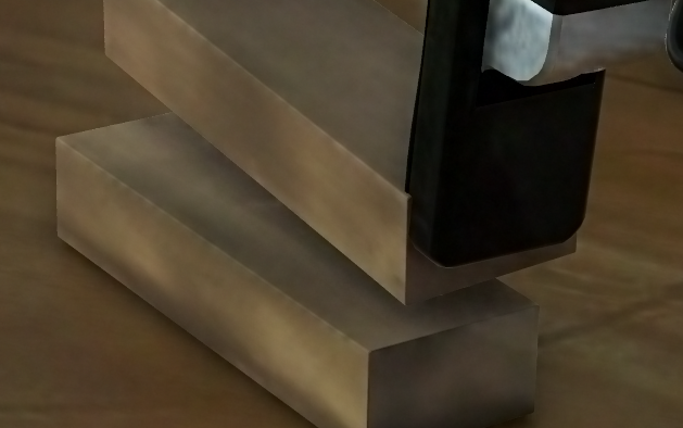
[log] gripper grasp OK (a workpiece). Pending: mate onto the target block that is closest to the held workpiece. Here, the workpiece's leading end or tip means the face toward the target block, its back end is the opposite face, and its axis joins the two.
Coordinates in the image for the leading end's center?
[328, 149]
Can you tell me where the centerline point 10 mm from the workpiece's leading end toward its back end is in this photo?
[328, 79]
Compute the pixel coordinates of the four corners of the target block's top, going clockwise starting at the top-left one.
[51, 136], [215, 101], [544, 305], [368, 354]
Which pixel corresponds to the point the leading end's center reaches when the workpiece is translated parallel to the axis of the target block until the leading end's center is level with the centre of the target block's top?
[327, 195]
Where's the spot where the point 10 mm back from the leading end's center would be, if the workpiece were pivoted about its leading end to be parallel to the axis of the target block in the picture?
[329, 75]
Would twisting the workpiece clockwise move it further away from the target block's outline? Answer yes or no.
Yes
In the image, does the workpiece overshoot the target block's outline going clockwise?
Yes.
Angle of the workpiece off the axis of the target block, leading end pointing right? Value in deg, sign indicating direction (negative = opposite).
1
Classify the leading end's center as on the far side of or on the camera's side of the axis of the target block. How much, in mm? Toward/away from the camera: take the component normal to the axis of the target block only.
7 mm to the far side
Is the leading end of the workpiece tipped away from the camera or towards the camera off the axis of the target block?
Away
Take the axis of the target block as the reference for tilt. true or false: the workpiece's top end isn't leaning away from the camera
true
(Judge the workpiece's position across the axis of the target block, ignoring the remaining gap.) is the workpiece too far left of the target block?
no
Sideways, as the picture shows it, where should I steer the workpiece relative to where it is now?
Further left
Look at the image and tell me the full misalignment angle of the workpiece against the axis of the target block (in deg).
6
